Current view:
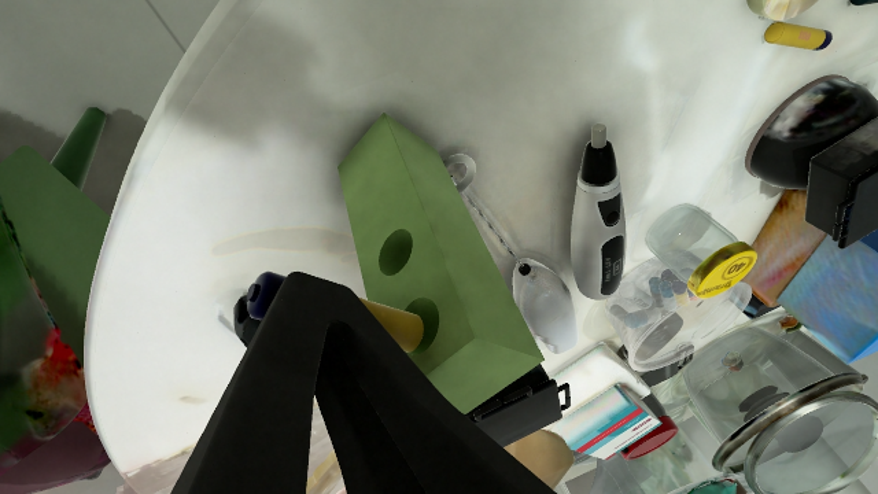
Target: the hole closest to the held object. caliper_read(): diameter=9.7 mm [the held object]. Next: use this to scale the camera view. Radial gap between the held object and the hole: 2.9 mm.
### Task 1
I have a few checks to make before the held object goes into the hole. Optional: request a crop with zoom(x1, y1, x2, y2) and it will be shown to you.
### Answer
zoom(330, 280, 470, 420)
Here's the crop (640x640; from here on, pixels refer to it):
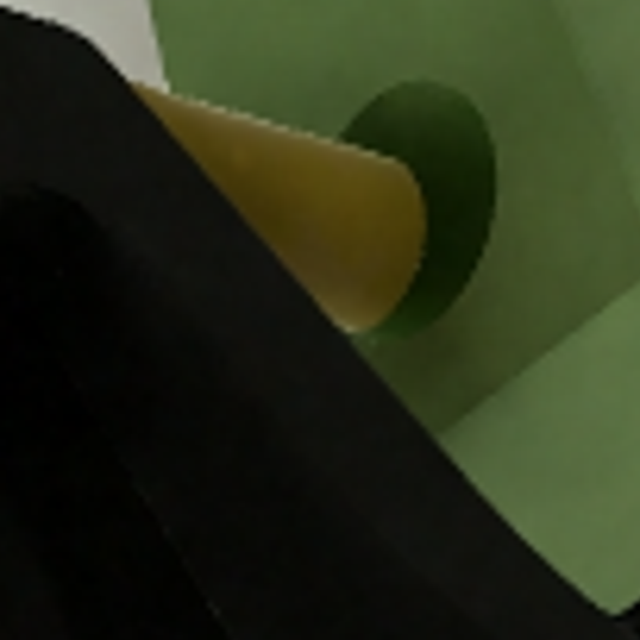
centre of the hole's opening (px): (399, 208)
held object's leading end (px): (376, 245)
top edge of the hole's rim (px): (436, 80)
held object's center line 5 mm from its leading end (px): (306, 227)
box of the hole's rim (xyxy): [308, 78, 497, 343]
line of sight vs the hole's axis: 48°
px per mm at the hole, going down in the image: 17.4
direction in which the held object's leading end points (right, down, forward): [0.73, 0.32, 0.60]
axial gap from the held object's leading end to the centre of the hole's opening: 2.8 mm
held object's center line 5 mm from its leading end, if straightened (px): (311, 226)
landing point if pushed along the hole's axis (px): (411, 255)

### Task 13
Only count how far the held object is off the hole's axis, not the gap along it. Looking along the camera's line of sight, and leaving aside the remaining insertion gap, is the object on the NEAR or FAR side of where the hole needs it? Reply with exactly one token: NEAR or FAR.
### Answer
NEAR

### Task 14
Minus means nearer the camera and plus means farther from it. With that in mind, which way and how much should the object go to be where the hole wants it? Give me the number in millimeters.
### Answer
+2.1 mm

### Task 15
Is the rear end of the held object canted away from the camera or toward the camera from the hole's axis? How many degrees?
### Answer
away, 4°

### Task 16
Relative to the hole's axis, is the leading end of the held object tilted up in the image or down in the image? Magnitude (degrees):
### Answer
up, 1°

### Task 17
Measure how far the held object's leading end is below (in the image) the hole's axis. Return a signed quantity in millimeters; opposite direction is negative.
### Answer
2.3

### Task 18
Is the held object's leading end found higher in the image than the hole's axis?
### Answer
no
